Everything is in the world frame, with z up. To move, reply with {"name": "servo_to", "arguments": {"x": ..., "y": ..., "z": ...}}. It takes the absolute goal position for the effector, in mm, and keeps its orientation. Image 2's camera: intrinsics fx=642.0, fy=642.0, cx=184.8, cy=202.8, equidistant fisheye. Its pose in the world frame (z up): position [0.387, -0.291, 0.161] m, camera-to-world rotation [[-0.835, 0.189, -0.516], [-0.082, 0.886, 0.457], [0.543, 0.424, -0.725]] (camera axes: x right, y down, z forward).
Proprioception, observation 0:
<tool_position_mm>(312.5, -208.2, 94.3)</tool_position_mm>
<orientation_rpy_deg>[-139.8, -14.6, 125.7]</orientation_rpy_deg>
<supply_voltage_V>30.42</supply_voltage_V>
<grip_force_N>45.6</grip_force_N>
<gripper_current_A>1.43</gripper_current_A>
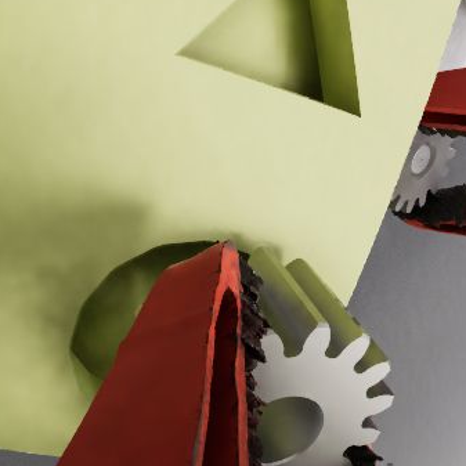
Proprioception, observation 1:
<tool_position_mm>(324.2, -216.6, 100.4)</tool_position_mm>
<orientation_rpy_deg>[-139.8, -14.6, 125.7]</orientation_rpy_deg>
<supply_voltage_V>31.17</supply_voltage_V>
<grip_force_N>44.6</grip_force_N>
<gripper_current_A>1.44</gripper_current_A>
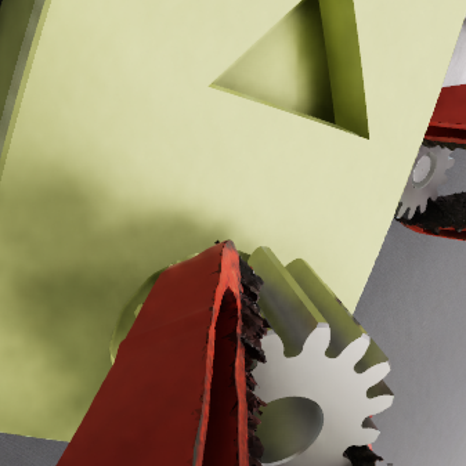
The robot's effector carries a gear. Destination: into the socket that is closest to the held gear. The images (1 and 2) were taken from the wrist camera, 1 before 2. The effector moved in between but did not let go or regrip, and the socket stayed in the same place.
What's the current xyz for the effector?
(324.2, -216.6, 100.4)
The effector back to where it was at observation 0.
{"name": "servo_to", "arguments": {"x": 312.5, "y": -208.2, "z": 94.3}}
